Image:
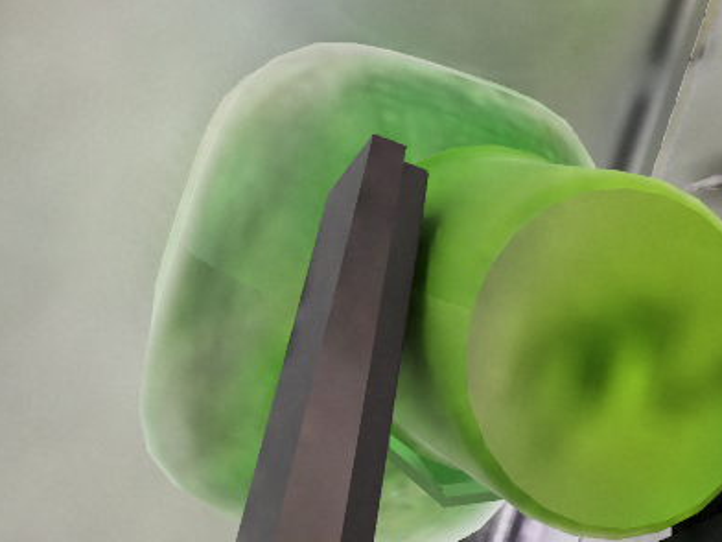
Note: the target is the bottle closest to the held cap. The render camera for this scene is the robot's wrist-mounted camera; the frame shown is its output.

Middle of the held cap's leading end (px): (486, 303)
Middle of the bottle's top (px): (482, 397)
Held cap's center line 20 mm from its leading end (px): (556, 317)
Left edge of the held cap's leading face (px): (330, 311)
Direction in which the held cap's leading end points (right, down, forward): [-0.33, 0.09, 0.94]
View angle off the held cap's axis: 21°
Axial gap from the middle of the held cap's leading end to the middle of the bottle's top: 21.9 mm
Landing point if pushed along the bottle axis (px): (442, 276)
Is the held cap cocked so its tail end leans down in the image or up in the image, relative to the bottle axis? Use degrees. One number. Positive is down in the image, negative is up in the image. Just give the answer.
-5
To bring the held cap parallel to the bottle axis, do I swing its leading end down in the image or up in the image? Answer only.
Up
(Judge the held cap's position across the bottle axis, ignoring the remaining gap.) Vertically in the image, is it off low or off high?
High
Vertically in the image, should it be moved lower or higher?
Lower
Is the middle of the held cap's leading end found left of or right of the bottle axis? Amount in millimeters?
Left, 5.6 mm
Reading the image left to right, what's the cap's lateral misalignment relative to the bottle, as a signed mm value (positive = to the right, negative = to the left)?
-5.6 mm
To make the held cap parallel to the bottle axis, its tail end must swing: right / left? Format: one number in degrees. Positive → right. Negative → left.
-5
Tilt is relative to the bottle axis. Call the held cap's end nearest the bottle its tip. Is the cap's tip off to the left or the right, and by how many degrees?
The left, 5°
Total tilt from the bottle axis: 7°
